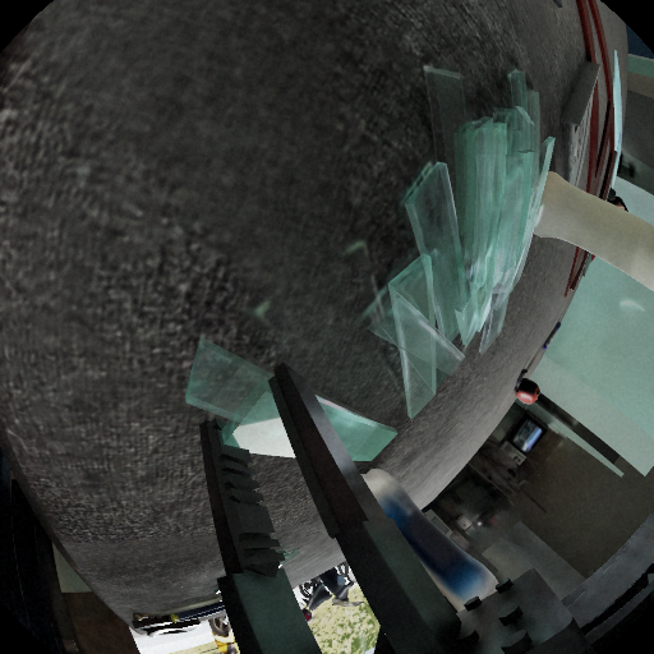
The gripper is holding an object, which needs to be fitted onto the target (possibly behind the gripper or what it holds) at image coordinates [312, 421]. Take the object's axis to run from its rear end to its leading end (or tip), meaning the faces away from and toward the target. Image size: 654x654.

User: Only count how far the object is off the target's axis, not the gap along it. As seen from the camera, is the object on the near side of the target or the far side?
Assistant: near
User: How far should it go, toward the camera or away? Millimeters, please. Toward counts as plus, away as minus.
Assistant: -4.3 mm
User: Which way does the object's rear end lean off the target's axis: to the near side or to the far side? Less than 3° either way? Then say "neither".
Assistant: far side
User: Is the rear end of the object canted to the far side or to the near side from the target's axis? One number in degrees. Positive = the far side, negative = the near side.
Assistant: +4
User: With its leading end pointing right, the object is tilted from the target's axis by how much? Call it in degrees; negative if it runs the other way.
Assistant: 0
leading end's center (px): (336, 435)
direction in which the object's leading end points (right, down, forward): [-0.58, -0.53, 0.62]
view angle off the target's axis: 60°
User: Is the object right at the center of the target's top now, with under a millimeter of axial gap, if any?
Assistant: no
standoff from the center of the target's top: 15.7 mm
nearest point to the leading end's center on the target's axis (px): (330, 444)
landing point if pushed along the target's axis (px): (317, 411)
